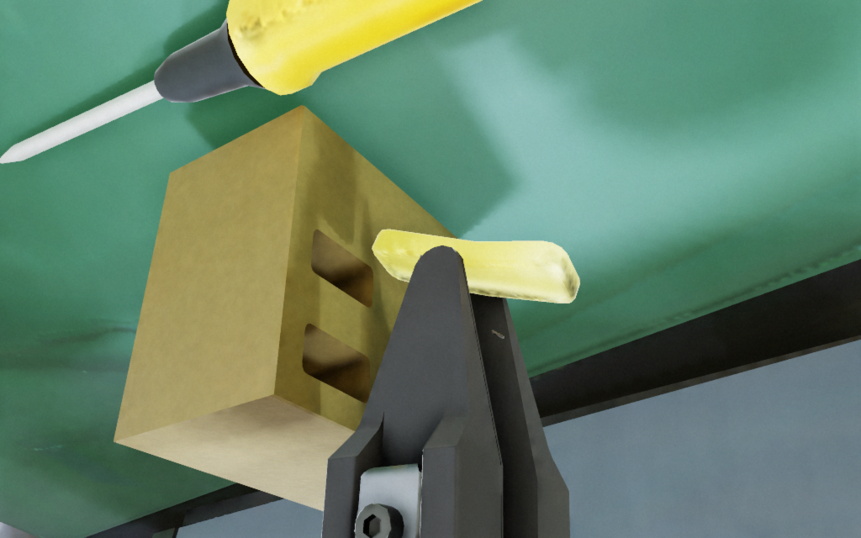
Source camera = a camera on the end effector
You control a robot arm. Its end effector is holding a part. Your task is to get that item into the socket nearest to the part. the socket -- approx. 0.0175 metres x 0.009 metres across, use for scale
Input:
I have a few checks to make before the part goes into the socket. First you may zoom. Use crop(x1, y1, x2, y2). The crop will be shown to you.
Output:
crop(140, 0, 640, 500)
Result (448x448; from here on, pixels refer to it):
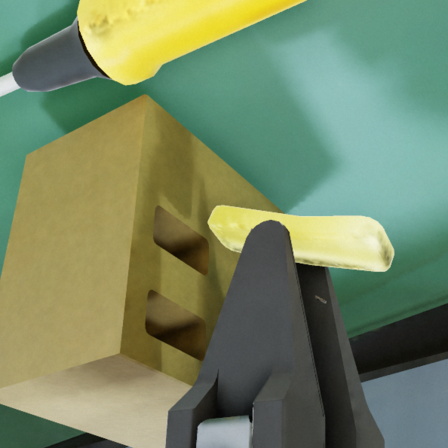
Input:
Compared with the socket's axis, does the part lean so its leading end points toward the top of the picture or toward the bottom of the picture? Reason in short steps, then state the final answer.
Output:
Leading end at (218, 228)
30 mm back along its center line: (359, 245)
If it were straight, that would be at (357, 176)
The difference has a component of 65.2 px toward the bottom of the picture
At about 5.83 px/mm, that's 65.2 / 5.83 = 11.2 mm
Its rear end leans asin(11.2 / 30) = 22° that way, so its leading end points toward the top of the picture
Answer: Up
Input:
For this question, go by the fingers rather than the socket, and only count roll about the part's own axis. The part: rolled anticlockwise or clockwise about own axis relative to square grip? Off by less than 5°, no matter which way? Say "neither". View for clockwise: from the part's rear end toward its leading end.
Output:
Clockwise
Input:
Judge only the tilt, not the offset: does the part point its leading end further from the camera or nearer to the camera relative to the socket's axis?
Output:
Further
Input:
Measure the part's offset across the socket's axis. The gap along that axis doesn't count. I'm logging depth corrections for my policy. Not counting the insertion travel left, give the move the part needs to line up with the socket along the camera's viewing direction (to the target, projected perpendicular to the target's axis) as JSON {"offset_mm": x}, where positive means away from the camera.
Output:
{"offset_mm": 2.4}
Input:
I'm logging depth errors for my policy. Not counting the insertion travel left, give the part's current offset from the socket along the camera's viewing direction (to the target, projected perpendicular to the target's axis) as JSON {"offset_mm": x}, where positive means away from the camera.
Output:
{"offset_mm": -2.4}
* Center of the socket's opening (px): (182, 241)
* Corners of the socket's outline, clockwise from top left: (155, 202), (209, 241), (207, 278), (152, 241)
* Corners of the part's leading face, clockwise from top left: (209, 204), (234, 234), (226, 251), (201, 222)
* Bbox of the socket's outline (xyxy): [152, 202, 209, 278]
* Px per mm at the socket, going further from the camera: 2.8
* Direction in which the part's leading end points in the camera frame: [-0.83, -0.11, 0.54]
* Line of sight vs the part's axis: 54°
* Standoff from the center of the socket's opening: 10.4 mm
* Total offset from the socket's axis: 2.4 mm
